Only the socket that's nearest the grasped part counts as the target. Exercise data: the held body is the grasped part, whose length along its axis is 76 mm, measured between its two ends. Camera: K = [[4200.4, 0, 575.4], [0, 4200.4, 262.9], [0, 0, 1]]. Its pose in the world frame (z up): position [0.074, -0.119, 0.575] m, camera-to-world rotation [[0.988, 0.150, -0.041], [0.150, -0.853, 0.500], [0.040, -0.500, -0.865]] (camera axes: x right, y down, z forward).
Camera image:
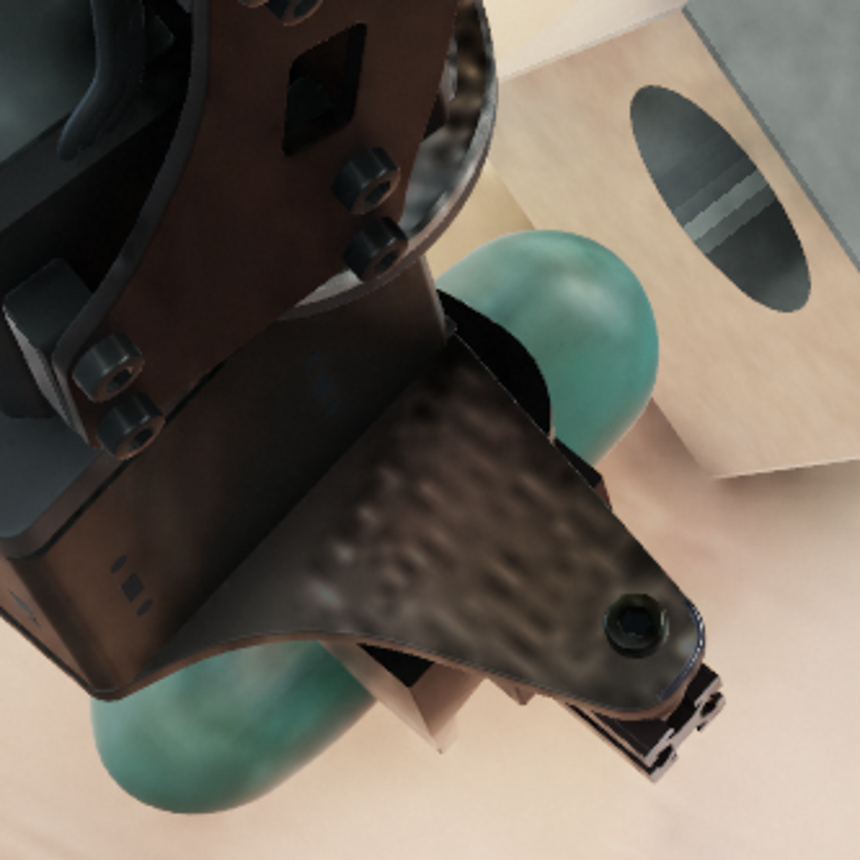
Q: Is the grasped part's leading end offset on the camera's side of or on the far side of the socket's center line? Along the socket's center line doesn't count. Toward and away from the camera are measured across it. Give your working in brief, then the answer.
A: Leading end at (622, 262), socket at (719, 200)
Gap along the axis ≈ 11.7 mm
Pushed straight in, it lands at (702, 200)
Its miss has a component of 13.6 px away from the camera
Scale that way ≈ 3.72 px/mm
Offset = 13.6 / 3.72 = 3.7 mm
Answer: far side
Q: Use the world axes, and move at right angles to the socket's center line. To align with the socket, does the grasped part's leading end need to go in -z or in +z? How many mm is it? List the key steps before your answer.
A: Move down in the image ≈ 1.1 mm, along [0.73, -0.58, -0.36]
Move away from the camera ≈ -3.6 mm, along [-0.28, 0.23, -0.93]
z: 1.1 × -0.36 + -3.6 × -0.93 = 3.0 mm
Answer: 3.0 mm +z
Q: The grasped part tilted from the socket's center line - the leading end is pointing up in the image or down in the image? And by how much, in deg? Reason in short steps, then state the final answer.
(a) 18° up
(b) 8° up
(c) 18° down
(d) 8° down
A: Leading end at (622, 262)
50 mm back along its center line: (294, 601)
If it were straight, that would be at (262, 542)
The difference has a component of 66.6 px down in the image
At about 9.73 px/mm, that's 66.6 / 9.73 = 6.8 mm
Its rear end leans asin(6.8 / 50) = 8° that way, so its leading end points up in the image
Answer: b
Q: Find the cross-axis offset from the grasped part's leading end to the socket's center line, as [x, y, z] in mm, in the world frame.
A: [1.8, -1.5, 3.0]
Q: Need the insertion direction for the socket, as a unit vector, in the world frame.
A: [0.63, 0.78, 0.00]
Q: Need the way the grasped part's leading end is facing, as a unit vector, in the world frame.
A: [0.56, 0.80, 0.21]
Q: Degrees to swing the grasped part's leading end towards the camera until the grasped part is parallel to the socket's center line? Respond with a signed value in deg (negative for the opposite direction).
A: -10
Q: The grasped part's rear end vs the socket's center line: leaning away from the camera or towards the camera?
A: away
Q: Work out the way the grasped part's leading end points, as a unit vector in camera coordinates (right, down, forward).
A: [0.68, -0.70, 0.20]
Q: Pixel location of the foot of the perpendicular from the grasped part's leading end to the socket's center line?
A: (638, 262)
